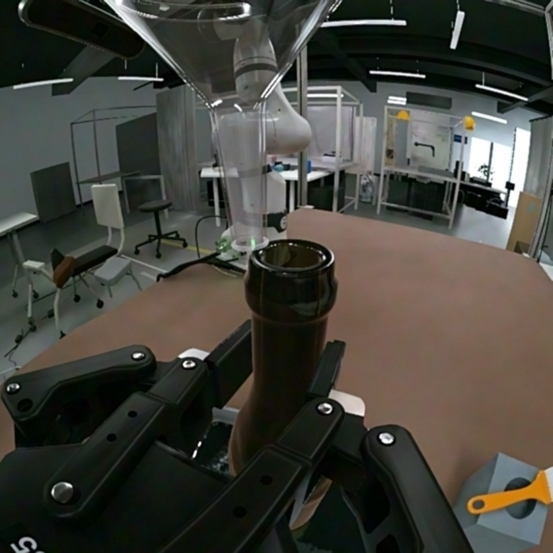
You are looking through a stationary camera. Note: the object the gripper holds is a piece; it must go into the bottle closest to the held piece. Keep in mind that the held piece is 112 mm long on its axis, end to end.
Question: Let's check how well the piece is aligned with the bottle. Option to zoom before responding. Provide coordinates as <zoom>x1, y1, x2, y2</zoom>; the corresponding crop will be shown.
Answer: <zoom>100, 70, 370, 340</zoom>
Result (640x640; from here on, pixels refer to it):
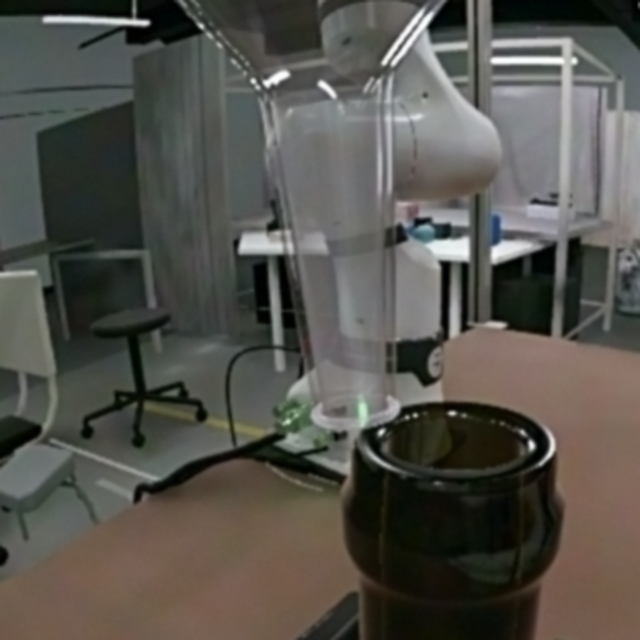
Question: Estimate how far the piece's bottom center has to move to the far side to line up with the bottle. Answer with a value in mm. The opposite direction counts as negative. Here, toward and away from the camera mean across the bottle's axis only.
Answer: 1
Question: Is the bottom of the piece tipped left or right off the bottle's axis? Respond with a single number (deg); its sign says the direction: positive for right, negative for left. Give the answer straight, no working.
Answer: 3.5
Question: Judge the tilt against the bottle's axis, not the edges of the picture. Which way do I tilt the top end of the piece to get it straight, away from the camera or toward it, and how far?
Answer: Toward the camera, 2.7 degrees
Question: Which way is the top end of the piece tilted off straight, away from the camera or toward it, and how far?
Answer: Away from the camera, 2.7 degrees
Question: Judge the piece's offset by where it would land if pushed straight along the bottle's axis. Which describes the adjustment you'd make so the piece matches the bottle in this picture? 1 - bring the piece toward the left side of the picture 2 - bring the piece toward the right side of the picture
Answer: 2
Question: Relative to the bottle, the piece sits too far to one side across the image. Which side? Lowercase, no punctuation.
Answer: left
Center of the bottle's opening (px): [455, 437]
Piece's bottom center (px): [356, 416]
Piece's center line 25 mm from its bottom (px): [337, 232]
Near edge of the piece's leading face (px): [352, 432]
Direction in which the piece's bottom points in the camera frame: [0.07, 0.90, 0.44]
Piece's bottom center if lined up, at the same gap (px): [455, 413]
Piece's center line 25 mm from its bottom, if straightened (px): [348, 232]
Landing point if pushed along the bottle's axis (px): [357, 440]
